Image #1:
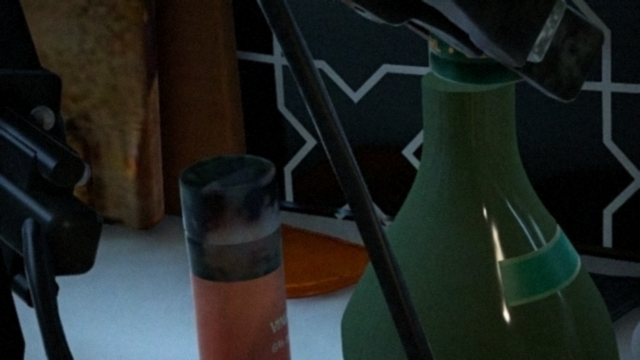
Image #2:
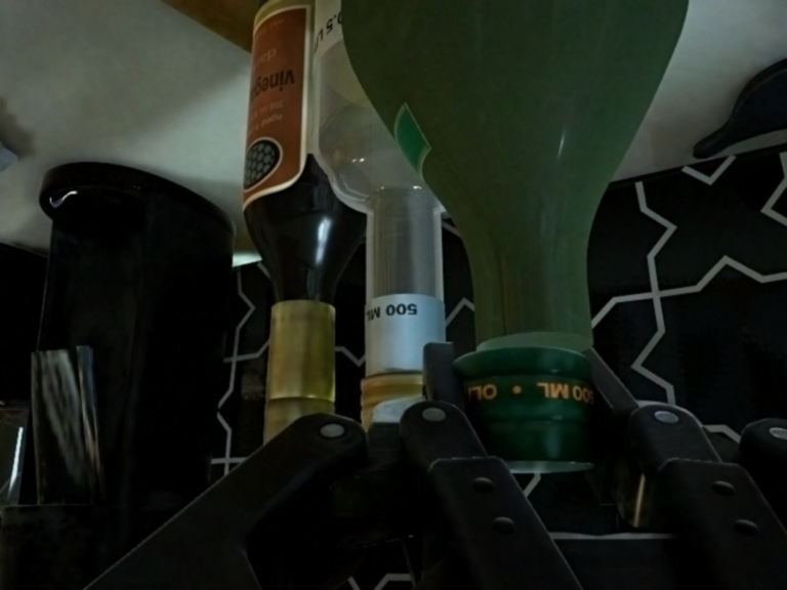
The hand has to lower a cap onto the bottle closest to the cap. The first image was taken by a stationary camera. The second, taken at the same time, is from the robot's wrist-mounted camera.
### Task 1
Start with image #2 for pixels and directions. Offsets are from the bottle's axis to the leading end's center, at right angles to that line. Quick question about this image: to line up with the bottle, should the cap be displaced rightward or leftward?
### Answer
It should be displaced rightward.
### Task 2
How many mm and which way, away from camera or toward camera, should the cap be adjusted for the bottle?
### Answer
4 mm toward the camera.
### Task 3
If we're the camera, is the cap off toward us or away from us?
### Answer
away from us
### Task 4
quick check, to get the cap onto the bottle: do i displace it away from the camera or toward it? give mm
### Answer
toward the camera, 4 mm
